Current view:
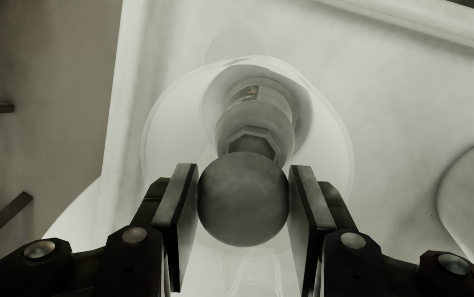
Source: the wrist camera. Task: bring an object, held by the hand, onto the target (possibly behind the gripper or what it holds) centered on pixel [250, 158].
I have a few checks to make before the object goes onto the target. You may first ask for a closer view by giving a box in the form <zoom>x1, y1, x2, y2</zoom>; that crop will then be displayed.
<zoom>170, 90, 330, 250</zoom>
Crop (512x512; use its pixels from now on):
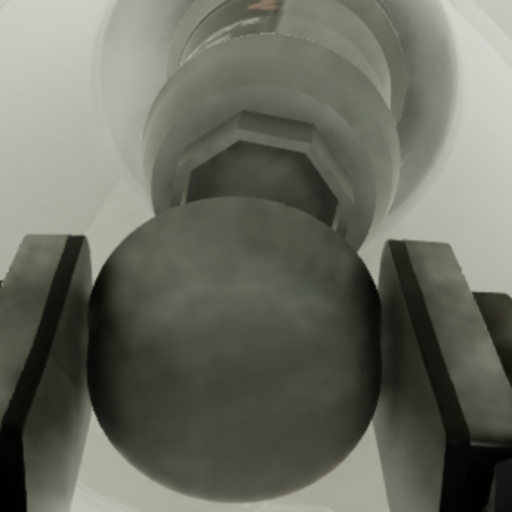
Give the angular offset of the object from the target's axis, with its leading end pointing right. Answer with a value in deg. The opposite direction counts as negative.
-5
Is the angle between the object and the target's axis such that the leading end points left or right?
Left
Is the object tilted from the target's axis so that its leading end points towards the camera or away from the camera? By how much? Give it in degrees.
Towards, 1°
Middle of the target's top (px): [257, 219]
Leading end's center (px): [234, 332]
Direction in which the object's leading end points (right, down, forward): [0.03, -0.40, 0.92]
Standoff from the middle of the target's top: 31 mm
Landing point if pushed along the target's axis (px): [256, 220]
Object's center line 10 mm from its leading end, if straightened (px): [224, 382]
